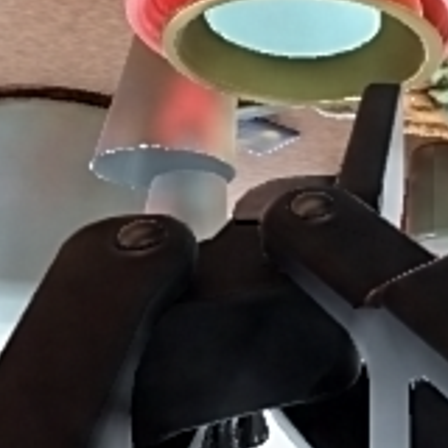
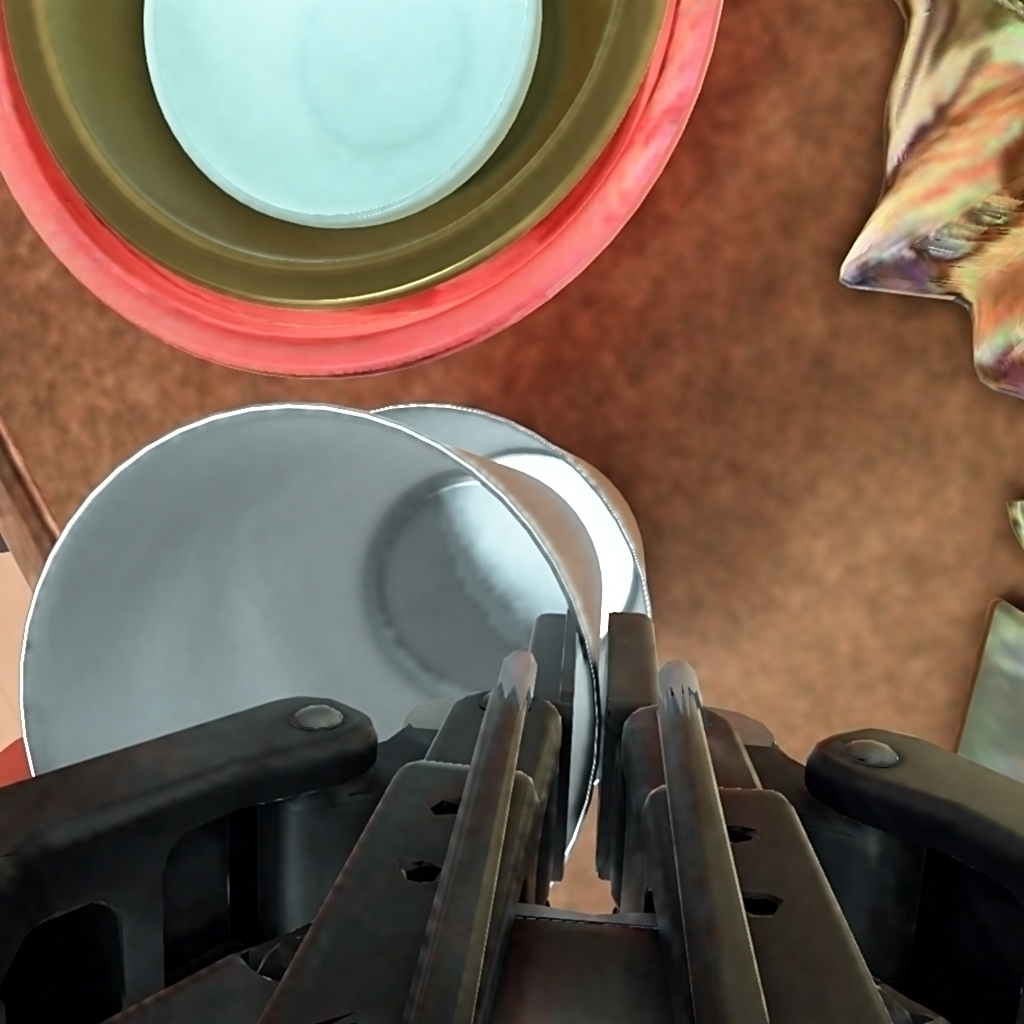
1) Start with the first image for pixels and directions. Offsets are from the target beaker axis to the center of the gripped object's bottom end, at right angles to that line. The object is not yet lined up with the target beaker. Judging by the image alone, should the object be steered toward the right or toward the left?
Toward the left
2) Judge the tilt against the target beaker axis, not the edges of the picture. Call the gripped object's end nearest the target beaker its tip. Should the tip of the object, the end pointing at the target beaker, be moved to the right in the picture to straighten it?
Yes
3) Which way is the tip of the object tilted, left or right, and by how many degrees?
Left, 2 degrees
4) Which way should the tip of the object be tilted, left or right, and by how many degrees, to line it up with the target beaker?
Right, 2 degrees
